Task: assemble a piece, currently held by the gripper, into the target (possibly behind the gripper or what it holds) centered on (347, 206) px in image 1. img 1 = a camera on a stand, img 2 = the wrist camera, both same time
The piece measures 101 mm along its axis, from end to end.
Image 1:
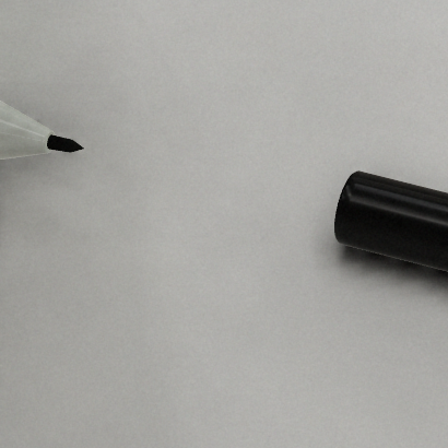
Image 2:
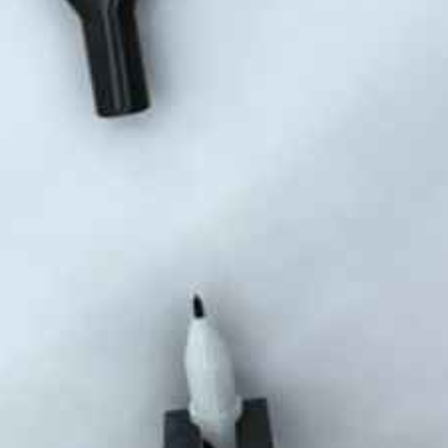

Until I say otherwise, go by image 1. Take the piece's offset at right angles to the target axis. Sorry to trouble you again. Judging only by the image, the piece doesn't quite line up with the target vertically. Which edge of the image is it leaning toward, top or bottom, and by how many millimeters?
Bottom, 1.0 mm
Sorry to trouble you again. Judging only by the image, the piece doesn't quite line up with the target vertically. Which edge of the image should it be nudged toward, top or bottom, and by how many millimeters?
Top, 1.0 mm
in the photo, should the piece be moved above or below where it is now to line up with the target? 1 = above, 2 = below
1
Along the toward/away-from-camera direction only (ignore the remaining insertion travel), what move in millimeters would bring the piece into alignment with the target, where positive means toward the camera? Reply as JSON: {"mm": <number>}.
{"mm": -10.4}
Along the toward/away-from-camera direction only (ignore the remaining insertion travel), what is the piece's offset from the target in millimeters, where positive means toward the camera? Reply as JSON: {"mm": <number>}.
{"mm": 10.4}
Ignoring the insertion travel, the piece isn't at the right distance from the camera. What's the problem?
It's too close to the camera.
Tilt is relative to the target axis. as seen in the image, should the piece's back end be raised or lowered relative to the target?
it should be raised.
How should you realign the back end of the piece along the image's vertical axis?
Tilt it up
